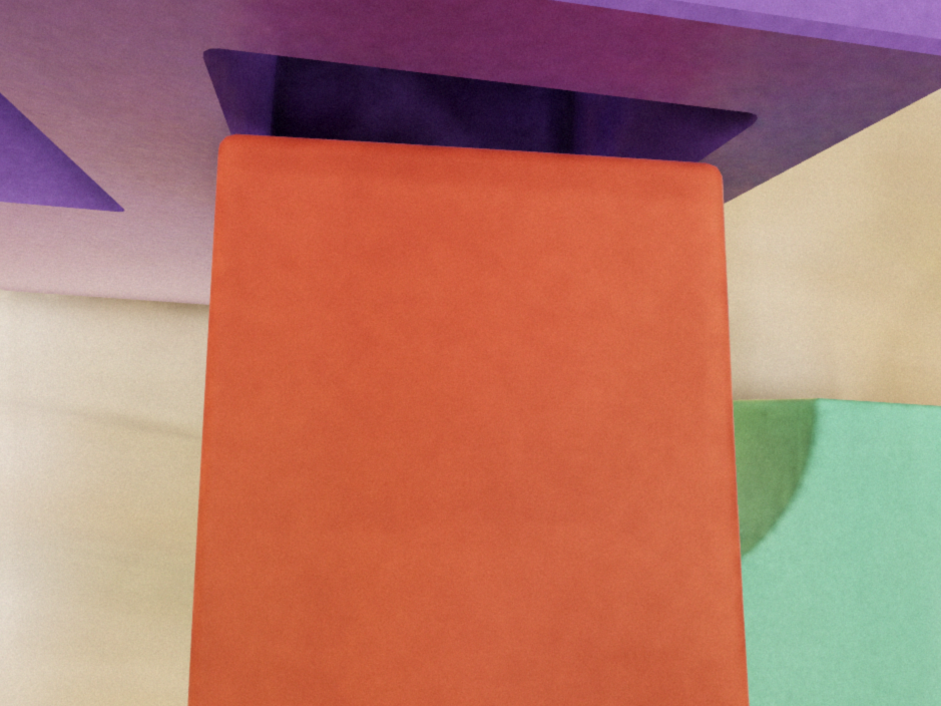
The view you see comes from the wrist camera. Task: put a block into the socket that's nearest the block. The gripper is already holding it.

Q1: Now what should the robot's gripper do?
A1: It's lined up and straight, so push it straight in.
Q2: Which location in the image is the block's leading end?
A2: (444,222)
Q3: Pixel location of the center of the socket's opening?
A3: (447,184)
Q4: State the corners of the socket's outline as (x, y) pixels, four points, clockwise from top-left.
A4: (192,44), (766,114), (568,250), (264,224)
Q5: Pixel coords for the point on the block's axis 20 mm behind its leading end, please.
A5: (442,427)
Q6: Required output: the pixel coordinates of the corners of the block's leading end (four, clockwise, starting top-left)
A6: (210,121), (728,157), (564,274), (277,261)
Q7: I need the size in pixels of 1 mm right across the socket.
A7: 10.1
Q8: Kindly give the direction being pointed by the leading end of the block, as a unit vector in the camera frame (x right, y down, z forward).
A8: [0.01, -0.99, 0.14]
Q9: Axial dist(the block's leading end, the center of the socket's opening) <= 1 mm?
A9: No
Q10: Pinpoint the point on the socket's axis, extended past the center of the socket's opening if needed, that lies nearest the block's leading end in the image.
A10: (445,222)
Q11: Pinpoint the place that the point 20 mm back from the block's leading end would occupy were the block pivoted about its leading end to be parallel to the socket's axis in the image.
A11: (435,427)
